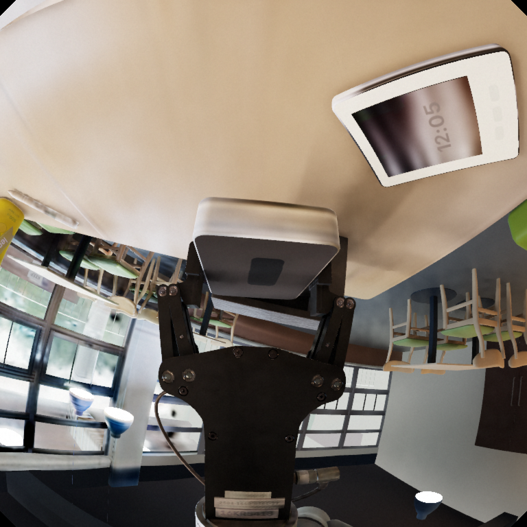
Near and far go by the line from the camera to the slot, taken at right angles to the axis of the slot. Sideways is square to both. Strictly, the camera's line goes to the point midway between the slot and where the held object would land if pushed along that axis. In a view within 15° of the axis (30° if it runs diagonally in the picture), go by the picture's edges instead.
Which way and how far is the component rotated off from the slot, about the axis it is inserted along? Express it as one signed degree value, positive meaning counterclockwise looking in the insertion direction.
+9°

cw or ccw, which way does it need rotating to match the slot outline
cw

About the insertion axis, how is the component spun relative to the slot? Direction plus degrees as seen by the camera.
CCW 9°

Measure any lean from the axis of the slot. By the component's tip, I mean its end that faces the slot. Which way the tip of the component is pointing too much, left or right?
It points too much to the right.

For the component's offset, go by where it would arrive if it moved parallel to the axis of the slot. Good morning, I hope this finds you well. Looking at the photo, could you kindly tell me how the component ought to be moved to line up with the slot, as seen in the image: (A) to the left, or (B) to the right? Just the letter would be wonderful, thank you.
B
